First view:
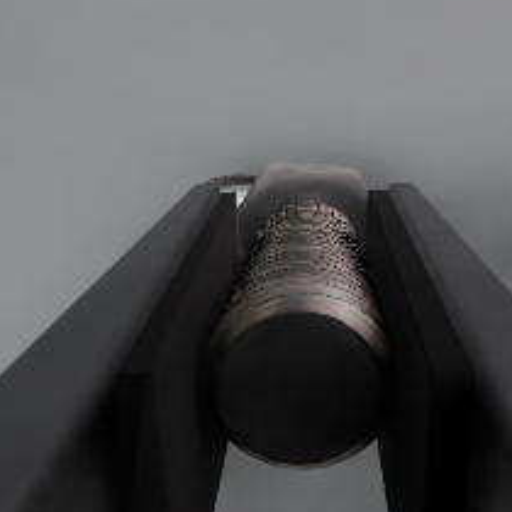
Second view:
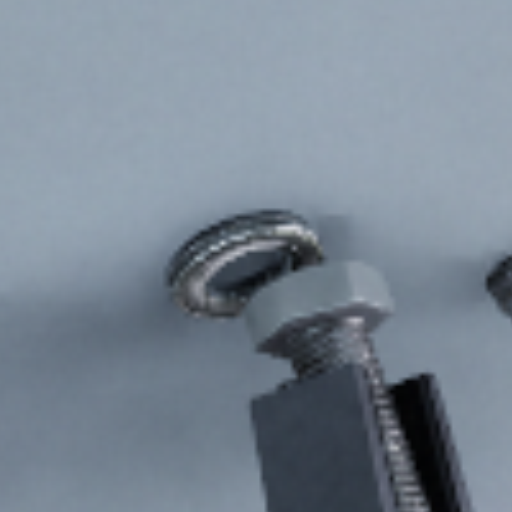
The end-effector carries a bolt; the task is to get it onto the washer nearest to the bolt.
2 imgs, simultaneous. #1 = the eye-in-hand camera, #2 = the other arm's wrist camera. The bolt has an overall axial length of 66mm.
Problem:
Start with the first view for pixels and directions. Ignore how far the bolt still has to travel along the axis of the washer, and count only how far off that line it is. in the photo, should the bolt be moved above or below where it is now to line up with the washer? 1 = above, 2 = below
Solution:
2
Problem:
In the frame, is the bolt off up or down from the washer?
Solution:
up
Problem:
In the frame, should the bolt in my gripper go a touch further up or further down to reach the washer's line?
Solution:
down
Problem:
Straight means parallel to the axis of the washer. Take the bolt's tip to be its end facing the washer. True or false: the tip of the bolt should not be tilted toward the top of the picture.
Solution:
True
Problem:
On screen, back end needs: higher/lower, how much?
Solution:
Higher, 10°
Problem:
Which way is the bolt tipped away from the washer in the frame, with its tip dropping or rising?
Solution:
rising
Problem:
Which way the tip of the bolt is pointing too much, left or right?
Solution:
It points too much to the left.
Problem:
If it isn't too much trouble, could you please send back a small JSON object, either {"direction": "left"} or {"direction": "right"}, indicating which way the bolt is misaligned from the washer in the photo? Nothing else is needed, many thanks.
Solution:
{"direction": "right"}
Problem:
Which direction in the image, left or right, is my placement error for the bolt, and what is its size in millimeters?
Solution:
Right, 15 mm
